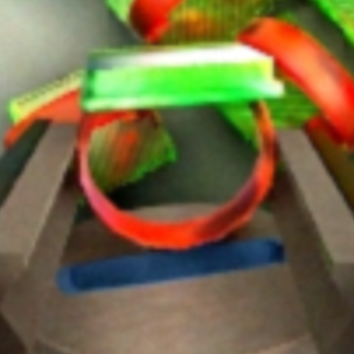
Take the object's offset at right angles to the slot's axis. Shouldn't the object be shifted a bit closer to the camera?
Yes
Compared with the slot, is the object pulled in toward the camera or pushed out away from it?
Pushed out
